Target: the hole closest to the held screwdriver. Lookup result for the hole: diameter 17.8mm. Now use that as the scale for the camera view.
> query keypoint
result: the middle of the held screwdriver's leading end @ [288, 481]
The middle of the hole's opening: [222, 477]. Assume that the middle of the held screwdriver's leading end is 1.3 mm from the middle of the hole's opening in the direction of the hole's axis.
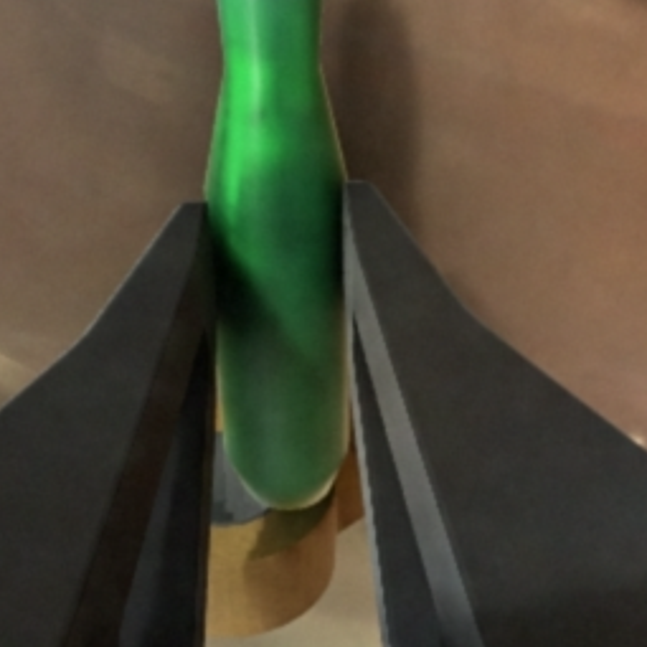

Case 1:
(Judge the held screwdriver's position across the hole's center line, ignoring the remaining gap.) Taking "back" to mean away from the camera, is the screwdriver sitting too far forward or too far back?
too far forward
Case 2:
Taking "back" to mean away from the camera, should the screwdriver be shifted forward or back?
back
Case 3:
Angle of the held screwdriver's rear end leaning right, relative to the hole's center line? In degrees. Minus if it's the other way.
-1
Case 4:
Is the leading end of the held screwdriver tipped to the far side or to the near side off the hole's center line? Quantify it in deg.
0 deg
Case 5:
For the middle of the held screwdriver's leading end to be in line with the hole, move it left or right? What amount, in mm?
9.4 mm left
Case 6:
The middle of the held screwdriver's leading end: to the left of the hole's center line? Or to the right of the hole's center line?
Right
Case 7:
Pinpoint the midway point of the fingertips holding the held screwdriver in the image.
[277, 233]
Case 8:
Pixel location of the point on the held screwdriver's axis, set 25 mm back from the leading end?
[283, 359]
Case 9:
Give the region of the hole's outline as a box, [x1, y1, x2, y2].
[161, 435, 283, 521]
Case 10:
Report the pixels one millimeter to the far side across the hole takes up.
4.9
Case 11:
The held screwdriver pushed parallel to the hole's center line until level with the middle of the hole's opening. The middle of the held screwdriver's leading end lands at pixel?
[288, 487]
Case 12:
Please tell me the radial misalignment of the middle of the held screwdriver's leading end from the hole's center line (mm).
9.8
